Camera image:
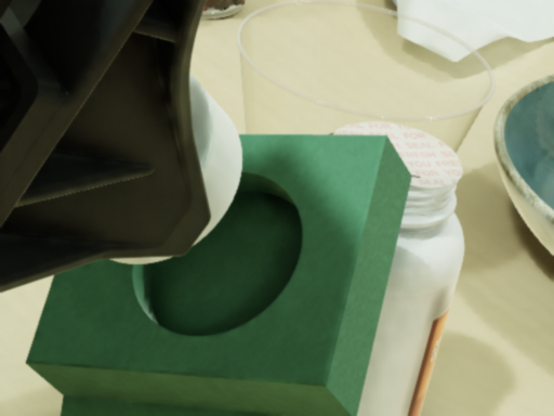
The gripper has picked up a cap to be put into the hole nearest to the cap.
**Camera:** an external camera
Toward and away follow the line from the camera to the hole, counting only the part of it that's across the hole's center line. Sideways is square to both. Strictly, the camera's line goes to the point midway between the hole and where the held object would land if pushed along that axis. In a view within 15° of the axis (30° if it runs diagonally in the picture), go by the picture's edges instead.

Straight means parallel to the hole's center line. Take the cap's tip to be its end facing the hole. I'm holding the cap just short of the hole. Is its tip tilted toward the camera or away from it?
Away from the camera.

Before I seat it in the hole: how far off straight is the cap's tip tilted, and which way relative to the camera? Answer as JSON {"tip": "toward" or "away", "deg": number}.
{"tip": "away", "deg": 3.6}

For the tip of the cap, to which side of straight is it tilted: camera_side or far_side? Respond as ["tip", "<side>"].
["tip", "far_side"]

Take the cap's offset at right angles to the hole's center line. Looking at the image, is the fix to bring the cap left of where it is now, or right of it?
The fix is to bring it left.

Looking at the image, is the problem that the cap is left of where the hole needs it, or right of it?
It's right of it.

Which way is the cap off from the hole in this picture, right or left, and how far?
Right, 0.6 mm

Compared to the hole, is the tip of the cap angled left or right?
Right.
